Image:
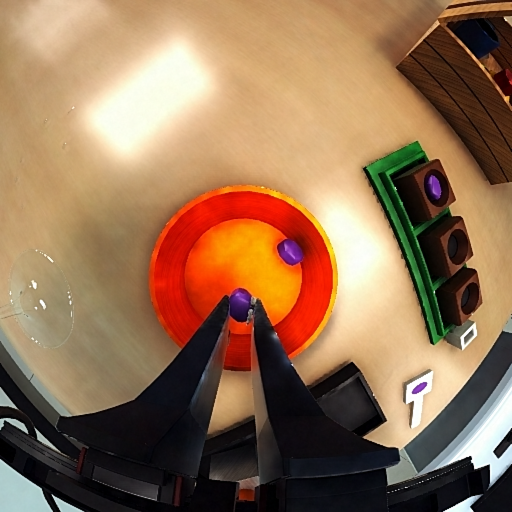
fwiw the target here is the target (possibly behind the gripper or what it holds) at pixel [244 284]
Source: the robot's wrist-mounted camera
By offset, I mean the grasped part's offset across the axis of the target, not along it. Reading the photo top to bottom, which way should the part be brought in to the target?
Toward the top
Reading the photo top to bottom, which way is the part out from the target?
Toward the bottom
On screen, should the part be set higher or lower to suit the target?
higher
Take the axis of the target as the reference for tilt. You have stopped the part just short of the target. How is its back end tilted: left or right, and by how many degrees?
Left, 5°
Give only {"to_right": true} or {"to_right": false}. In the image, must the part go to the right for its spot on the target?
{"to_right": true}
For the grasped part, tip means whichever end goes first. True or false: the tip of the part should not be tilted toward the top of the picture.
True
